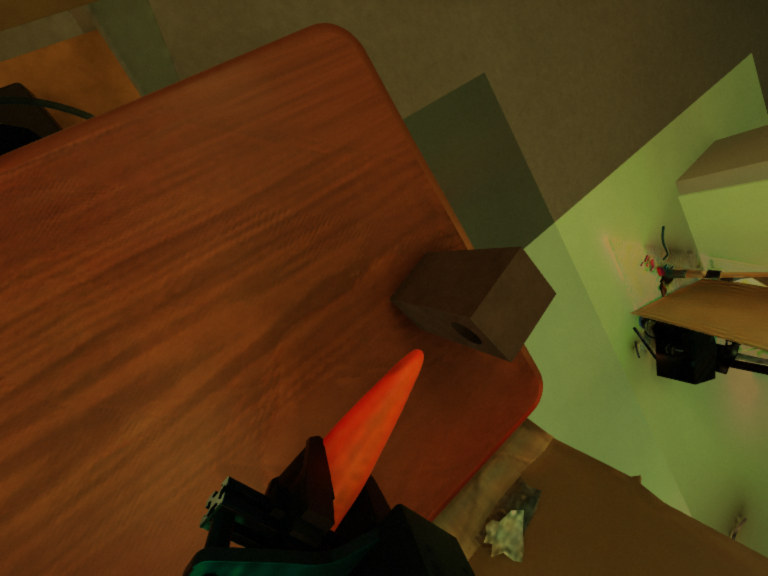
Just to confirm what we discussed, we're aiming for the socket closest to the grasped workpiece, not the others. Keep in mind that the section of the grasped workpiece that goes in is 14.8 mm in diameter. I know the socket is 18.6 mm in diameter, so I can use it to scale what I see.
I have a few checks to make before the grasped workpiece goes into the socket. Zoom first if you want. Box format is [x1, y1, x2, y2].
[350, 240, 570, 460]
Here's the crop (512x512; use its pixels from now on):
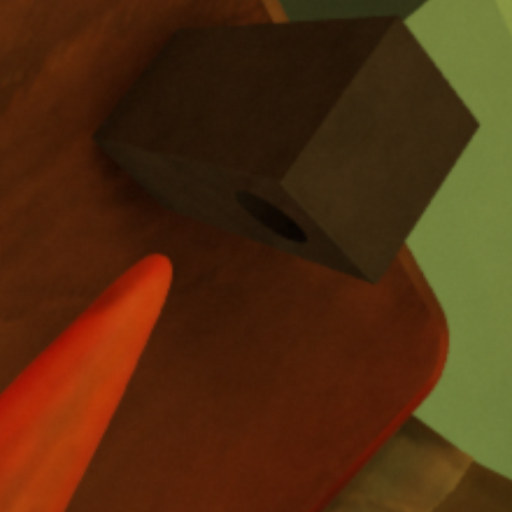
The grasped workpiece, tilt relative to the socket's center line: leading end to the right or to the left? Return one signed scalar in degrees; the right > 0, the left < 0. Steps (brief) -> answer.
Leading end at [165, 257]
50 mm back along its center line: [22, 456]
If it were straight, that would be at [21, 454]
The difference has a component of 2.1 px to the right
At about 5.07 px/mm, that's 2.1 / 5.07 = 0.4 mm
Its back end leans asin(0.4 / 50) = 0° that way
So: 0
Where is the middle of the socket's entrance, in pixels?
[269, 216]
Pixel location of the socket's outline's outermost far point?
[262, 224]
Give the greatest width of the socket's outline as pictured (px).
88 px
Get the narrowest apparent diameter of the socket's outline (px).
22 px
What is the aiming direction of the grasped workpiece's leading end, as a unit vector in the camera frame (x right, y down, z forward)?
[0.61, -0.76, 0.24]
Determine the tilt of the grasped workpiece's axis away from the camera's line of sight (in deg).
81°
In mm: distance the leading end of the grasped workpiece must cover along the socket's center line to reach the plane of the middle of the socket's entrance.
21.2 mm
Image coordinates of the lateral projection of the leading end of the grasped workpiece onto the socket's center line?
[214, 294]
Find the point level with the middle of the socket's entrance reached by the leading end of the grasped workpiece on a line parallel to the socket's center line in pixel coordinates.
[221, 181]
